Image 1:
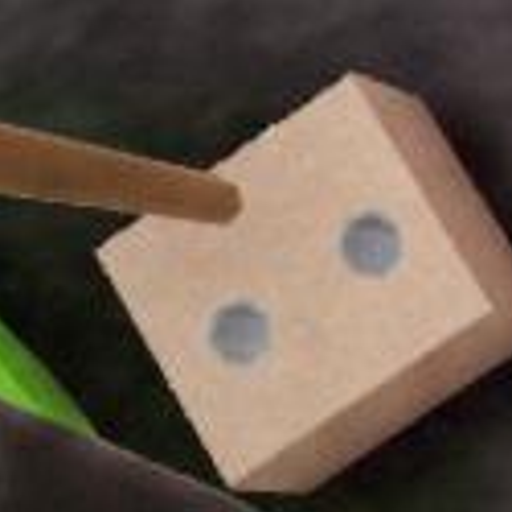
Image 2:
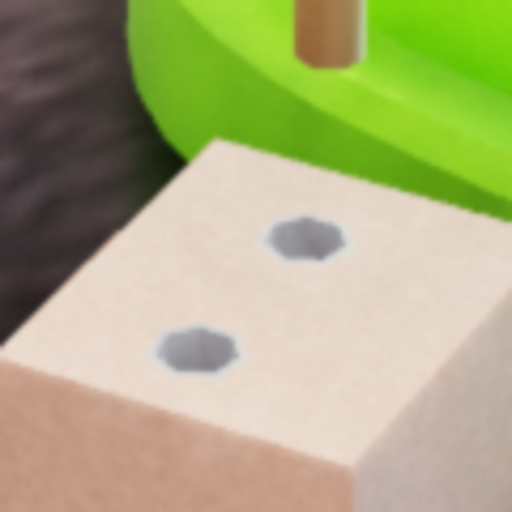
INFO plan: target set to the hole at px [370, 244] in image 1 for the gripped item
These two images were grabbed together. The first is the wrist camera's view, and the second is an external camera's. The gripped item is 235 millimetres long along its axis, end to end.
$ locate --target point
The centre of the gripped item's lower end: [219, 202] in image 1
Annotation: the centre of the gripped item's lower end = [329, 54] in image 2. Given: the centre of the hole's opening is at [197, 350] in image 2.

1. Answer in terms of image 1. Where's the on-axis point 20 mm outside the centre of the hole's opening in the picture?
[306, 228]

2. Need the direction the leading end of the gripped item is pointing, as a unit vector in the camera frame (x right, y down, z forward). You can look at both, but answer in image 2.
[-0.02, 0.79, 0.61]

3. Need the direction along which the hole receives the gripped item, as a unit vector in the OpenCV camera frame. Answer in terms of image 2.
[-0.02, 0.78, 0.63]

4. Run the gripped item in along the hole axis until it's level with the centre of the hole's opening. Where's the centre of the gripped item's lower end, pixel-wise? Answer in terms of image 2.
[321, 335]

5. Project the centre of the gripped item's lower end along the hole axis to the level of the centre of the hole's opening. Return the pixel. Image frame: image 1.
[290, 220]

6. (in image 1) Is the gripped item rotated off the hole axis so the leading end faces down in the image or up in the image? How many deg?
up, 1 degree

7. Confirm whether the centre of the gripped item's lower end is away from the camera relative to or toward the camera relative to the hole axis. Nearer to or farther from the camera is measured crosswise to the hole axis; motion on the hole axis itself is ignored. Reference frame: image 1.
away

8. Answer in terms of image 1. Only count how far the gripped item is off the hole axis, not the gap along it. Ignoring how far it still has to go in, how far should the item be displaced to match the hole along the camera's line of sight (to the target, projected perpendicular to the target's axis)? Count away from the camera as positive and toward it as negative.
-8 mm

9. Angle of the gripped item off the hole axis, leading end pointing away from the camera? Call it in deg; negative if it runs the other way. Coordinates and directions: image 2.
-1
